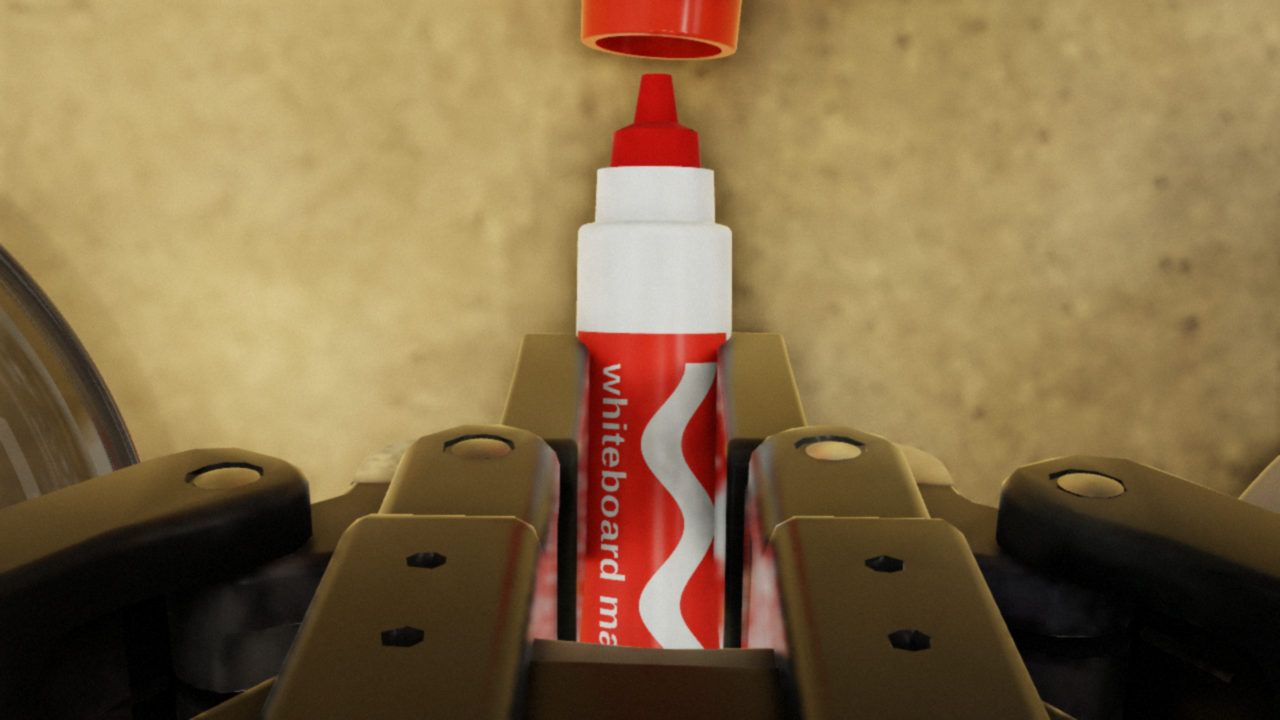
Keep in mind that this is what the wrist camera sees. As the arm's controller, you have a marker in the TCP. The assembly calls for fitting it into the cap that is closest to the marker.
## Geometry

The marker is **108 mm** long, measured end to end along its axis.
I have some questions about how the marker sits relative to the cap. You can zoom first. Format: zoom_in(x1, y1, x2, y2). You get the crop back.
zoom_in(450, 0, 870, 420)
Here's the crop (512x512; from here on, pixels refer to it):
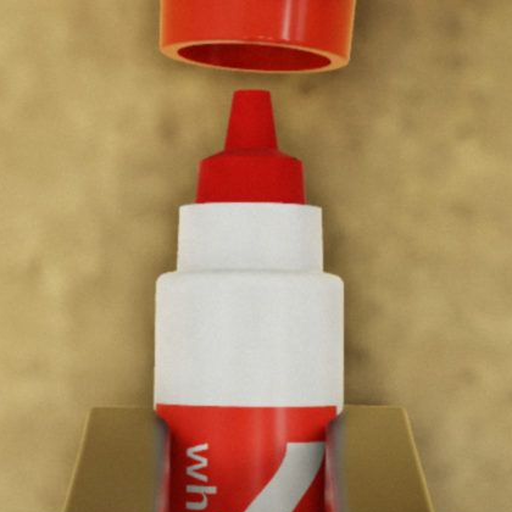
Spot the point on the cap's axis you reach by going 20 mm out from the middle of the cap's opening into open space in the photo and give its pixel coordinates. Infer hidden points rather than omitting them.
(238, 289)
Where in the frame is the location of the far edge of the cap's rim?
(253, 69)
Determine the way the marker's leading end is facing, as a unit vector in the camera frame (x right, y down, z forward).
[0.01, -1.00, -0.05]
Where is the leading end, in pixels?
(251, 92)
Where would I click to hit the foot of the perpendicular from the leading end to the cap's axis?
(251, 91)
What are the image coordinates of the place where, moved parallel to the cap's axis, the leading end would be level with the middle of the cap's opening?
(254, 58)
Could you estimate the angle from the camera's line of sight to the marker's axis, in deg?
82°
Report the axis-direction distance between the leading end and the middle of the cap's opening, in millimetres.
2.9 mm
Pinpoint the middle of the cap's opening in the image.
(254, 57)
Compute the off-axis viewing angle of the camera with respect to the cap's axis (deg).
81°
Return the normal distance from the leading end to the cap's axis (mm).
0.5 mm
